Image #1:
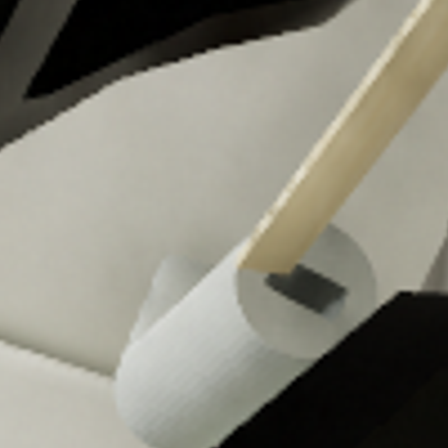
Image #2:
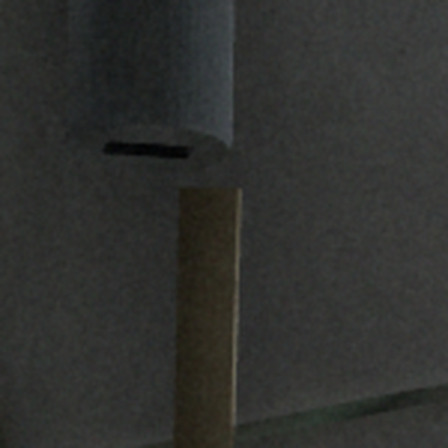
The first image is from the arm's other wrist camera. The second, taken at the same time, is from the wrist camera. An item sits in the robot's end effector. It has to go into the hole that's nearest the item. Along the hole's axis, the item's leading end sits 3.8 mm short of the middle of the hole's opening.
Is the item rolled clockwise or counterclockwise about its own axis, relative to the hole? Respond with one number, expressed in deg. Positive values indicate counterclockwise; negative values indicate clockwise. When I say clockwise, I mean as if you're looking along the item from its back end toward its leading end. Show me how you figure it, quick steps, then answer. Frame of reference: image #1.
Across its leading end, its midline runs from x=235, y=262 to x=289, y=268
Matched to the hole, that would run from x=237, y=251 to x=288, y=279
So it's rolled about 25° counterclockwise
Answer: 25
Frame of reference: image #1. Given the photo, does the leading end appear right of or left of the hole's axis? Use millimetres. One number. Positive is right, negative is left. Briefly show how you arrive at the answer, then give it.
Leading end at x=262, y=265, hole at x=306, y=287
Gap along the axis ≈ 3.8 mm
Pushed straight in, it lands at x=251, y=275
Its miss has a component of 56.7 px left
Scale that way ≈ 9.99 px/mm
Offset = 56.7 / 9.99 = 5.7 mm
Answer: -5.7
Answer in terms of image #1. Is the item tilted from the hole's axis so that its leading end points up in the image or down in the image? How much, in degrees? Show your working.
Leading end at x=262, y=265
30 mm back along its center line: x=378, y=110
If it were straight, that would be at x=365, y=173
The difference has a component of 68.7 px up in the image
At about 10.85 px/mm, that's 68.7 / 10.85 = 6.3 mm
Its back end leans asin(6.3 / 30) = 12° that way, so its leading end points down in the image
Answer: down, 12°
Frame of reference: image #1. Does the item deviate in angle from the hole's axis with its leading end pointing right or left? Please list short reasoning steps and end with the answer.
Leading end at x=262, y=265
30 mm back along its center line: x=378, y=110
If it were straight, that would be at x=365, y=173
The difference has a component of 11.4 px right
At about 11.3 px/mm, that's 11.4 / 11.3 = 1.0 mm
Its back end leans asin(1.0 / 30) = 2° that way, so its leading end points left
Answer: left
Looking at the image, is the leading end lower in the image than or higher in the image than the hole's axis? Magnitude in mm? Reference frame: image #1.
higher, 0.2 mm
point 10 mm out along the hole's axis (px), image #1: x=339, y=261
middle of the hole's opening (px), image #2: x=147, y=150
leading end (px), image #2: x=209, y=187
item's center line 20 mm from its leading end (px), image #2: x=204, y=401
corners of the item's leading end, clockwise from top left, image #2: x=178, y=187, x=238, y=187, x=241, y=188, x=182, y=188
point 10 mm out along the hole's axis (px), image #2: x=145, y=252
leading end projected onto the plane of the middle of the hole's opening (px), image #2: x=210, y=148
